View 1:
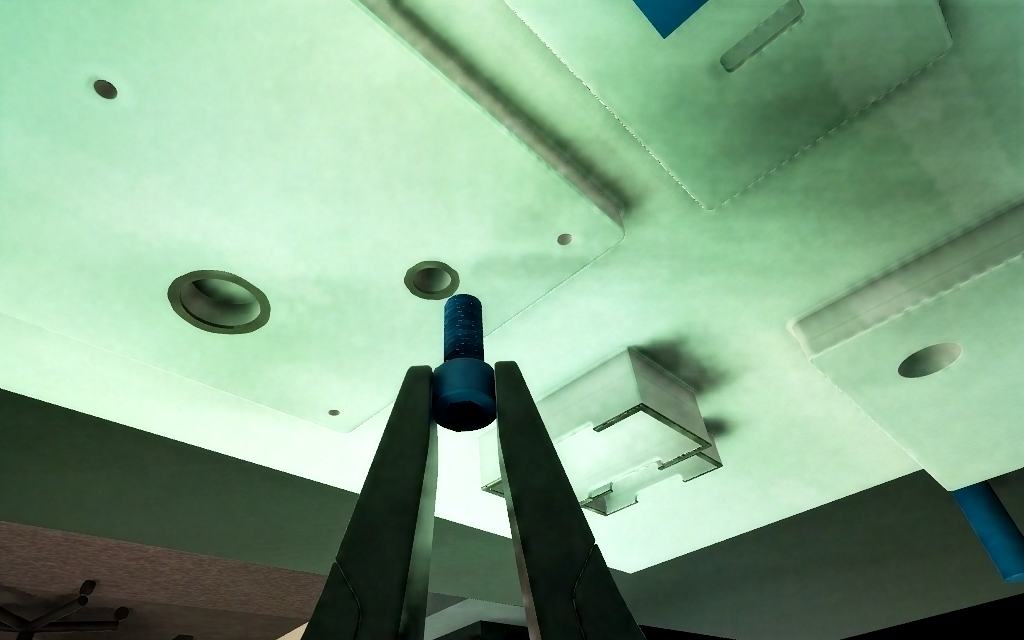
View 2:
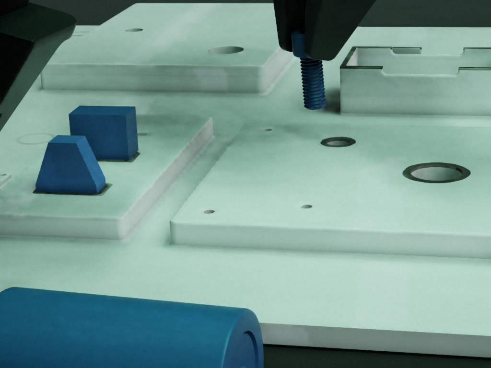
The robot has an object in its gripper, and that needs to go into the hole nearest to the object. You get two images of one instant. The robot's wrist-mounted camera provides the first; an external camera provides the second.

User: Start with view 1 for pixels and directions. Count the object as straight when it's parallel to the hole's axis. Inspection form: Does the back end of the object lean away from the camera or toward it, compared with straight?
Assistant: The back end leans 5° toward the camera.
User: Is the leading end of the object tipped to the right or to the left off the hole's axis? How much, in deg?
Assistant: right, 1°
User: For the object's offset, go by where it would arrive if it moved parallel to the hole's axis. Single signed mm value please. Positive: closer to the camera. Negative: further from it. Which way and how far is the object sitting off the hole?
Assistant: 5.4
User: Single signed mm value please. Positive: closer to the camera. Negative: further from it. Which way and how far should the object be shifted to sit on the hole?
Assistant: -5.4
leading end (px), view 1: (463, 305)
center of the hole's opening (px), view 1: (432, 281)
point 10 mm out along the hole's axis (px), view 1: (432, 313)
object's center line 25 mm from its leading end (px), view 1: (464, 400)
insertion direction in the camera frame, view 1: [-0.09, -0.76, 0.65]
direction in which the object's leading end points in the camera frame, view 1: [-0.07, -0.70, 0.71]
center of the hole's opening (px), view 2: (338, 141)
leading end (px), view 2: (315, 106)
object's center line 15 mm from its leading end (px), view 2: (311, 66)
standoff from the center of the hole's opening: 12.7 mm
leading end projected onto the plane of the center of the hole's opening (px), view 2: (315, 140)
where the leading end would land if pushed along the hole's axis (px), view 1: (461, 264)
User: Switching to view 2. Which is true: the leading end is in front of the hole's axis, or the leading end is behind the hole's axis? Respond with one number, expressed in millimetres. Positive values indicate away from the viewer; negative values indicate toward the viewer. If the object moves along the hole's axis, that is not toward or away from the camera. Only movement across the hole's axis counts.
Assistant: +2.8
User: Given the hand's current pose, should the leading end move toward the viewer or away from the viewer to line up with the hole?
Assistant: toward
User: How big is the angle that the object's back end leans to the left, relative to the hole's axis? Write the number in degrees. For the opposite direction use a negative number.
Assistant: +3
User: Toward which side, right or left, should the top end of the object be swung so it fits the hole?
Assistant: right
